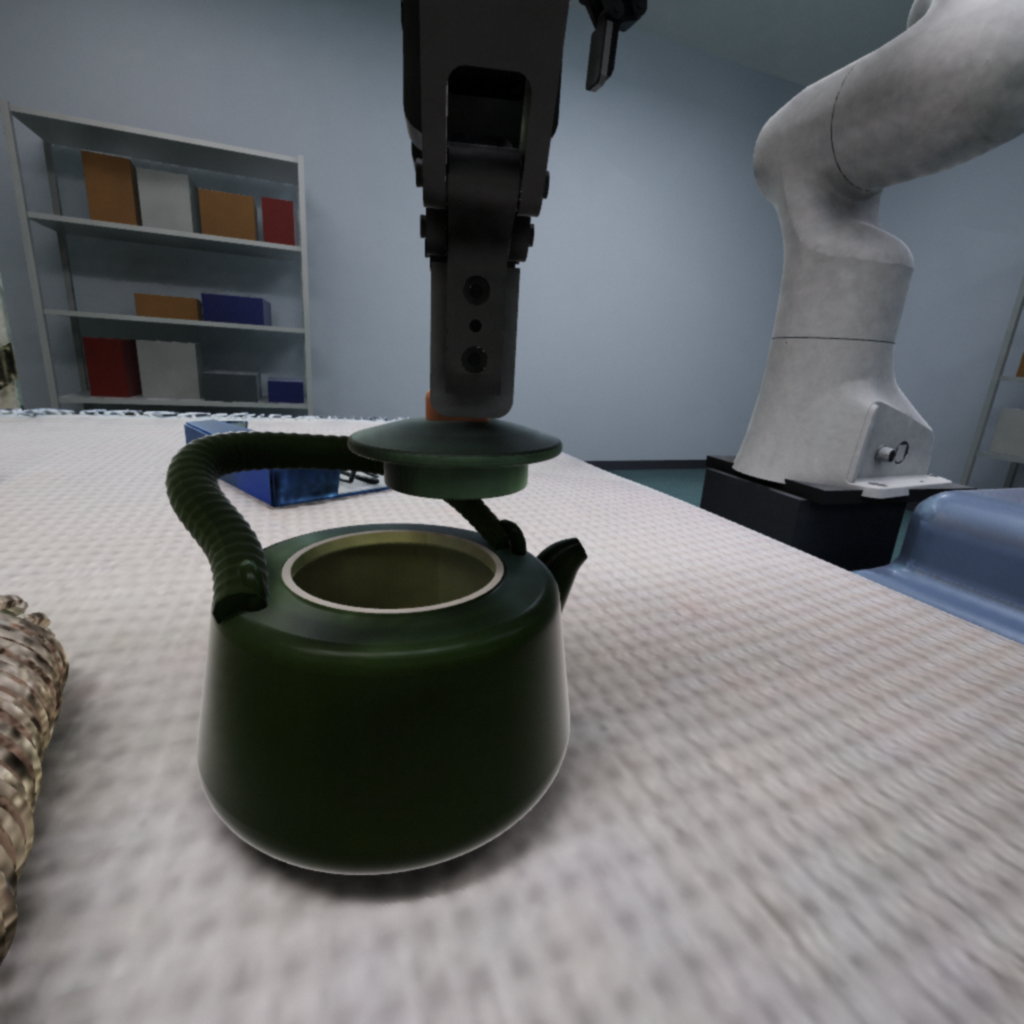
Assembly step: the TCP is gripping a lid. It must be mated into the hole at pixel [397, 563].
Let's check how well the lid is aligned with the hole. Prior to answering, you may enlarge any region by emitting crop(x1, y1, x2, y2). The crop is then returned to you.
crop(180, 270, 730, 820)
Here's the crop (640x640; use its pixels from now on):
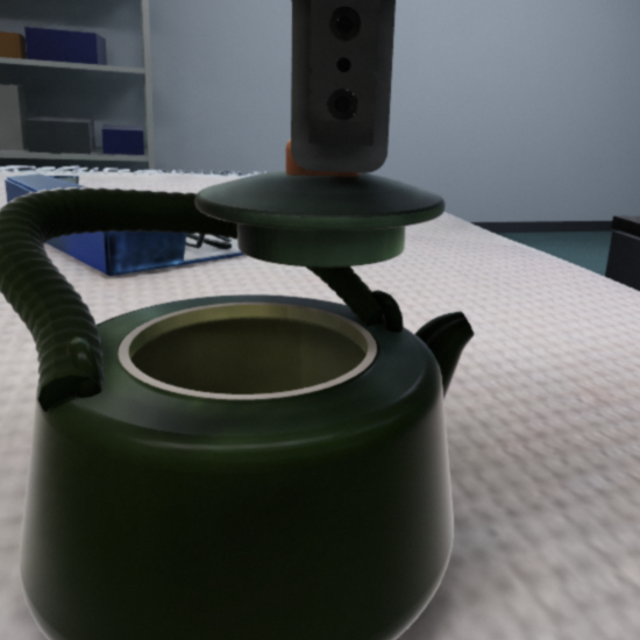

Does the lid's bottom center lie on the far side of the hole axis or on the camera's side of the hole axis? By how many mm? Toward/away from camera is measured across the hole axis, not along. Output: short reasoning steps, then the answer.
Bottom at (322, 246), hole at (253, 341)
Gap along the axis ≈ 17.7 mm
Pushed straight in, it lands at (319, 311)
Its miss has a component of 30.2 px away from the camera
Scale that way ≈ 1.44 px/mm
Offset = 30.2 / 1.44 = 21.0 mm
Final answer: 21.0 mm to the far side

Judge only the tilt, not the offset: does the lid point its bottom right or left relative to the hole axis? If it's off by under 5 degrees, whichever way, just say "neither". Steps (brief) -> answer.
Bottom at (322, 246)
10 mm back along its center line: (322, 207)
If it were straight, that would be at (323, 207)
The difference has a component of 1.2 px left
At about 4.0 px/mm, that's 1.2 / 4.0 = 0.3 mm
Its upper end leans asin(0.3 / 10) = 2° that way, so its bottom points right
Final answer: neither
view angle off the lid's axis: 77 degrees
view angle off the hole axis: 68 degrees
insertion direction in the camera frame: [-0.07, 0.96, 0.28]
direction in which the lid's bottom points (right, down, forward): [-0.04, 0.96, 0.28]
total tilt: 2 degrees
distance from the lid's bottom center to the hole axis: 26.4 mm
